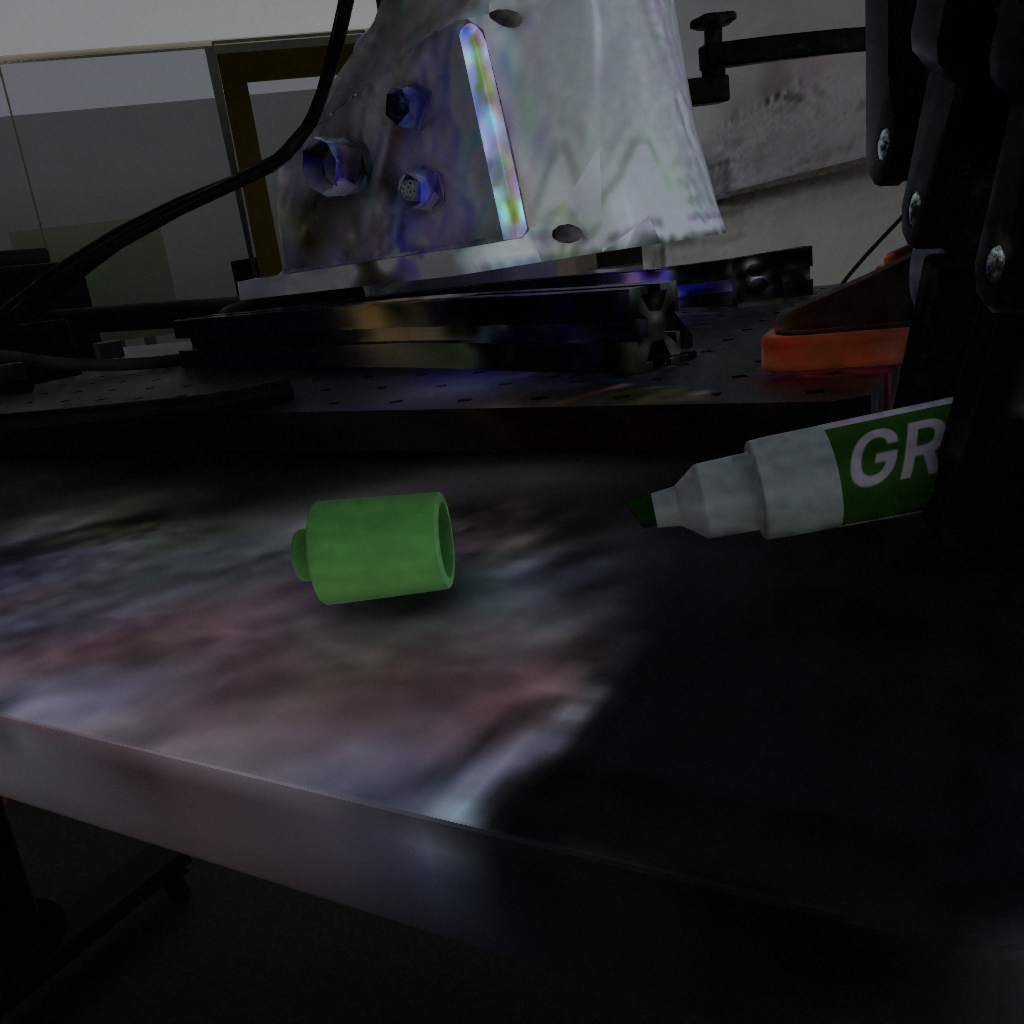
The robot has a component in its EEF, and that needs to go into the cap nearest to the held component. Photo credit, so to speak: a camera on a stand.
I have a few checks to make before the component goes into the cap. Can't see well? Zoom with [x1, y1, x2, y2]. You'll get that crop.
[300, 260, 850, 810]
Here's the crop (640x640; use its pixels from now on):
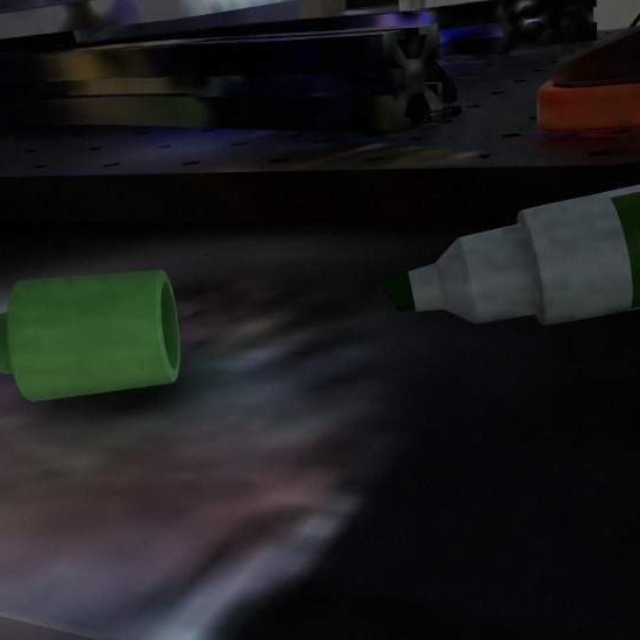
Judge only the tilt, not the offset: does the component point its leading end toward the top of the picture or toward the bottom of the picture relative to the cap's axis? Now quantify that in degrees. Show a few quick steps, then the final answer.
Leading end at (381, 293)
30 mm back along its center line: (589, 252)
If it were straight, that would be at (589, 271)
The difference has a component of 18.9 px toward the top of the picture
At about 6.96 px/mm, that's 18.9 / 6.96 = 2.7 mm
Its back end leans asin(2.7 / 30) = 5° that way, so its leading end points toward the bottom of the picture
Answer: Down, 5°
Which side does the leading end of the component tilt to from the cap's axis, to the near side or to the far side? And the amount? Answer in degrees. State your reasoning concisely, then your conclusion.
If it were straight, the component would be seen about 92° from end-on
It's seen about 89° from end-on
Its back end leans 92 - 89 = 3° to the near side, so its leading end points to the far side
Answer: Far side, 3°
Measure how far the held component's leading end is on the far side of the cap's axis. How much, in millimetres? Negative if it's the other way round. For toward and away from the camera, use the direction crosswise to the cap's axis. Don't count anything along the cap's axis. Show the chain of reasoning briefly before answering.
Leading end at (381, 293), cap at (169, 325)
Gap along the axis ≈ 32.0 mm
Pushed straight in, it lands at (167, 316)
Its miss has a component of 1.8 px to the near side
Scale that way ≈ 1.11 px/mm
Offset = 1.8 / 1.11 = 1.6 mm
Answer: -1.6
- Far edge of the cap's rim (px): (176, 325)
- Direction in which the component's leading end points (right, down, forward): [-0.97, 0.20, 0.15]
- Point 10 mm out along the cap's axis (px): (235, 319)
